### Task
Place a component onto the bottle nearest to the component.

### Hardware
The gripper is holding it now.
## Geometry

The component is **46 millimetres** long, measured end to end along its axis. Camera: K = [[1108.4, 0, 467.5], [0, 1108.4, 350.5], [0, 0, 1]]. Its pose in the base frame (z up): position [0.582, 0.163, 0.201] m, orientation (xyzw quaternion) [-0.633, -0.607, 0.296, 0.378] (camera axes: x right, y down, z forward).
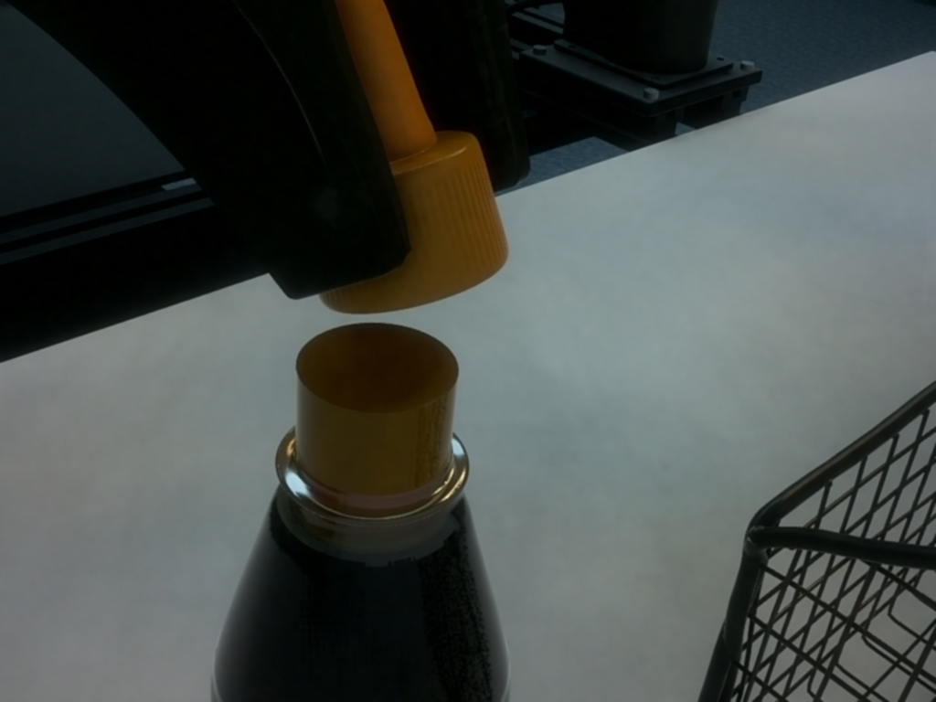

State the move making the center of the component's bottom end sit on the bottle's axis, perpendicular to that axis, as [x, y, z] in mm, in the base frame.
[13.1, -5.9, 0.0]
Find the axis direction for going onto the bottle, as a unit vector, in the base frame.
[0.00, 0.00, -1.00]
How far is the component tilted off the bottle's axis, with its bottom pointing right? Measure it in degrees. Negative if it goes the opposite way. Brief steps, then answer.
Bottom at [414, 276]
30 mm back along its center line: [367, 92]
If it were straight, that would be at [426, 97]
The difference has a component of 60.5 px left
At about 6.73 px/mm, that's 60.5 / 6.73 = 9.0 mm
Its tail end leans asin(9.0 / 30) = 17° that way, so its bottom points right
=> 17
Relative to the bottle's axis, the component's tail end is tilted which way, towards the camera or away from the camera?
away
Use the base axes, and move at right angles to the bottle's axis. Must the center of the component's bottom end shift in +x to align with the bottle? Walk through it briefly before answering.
Move right ≈ -5.0 mm, along [0.06, 1.00, 0.00]
Move away from the camera ≈ -13.4 mm, along [-1.00, 0.06, 0.00]
x: -5.0 × 0.06 + -13.4 × -1.0 = 13.1 mm
=> yes
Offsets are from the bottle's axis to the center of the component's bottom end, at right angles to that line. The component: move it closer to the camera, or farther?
Closer
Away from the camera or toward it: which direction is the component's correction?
Toward the camera.
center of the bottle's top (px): [377, 365]
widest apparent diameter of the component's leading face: 195 px
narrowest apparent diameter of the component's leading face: 58 px
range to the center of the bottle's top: 17.2 cm
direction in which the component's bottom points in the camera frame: [0.22, 0.90, 0.37]
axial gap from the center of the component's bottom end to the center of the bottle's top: 8.7 mm
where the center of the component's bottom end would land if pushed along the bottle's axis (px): [411, 321]
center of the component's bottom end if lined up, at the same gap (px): [380, 317]
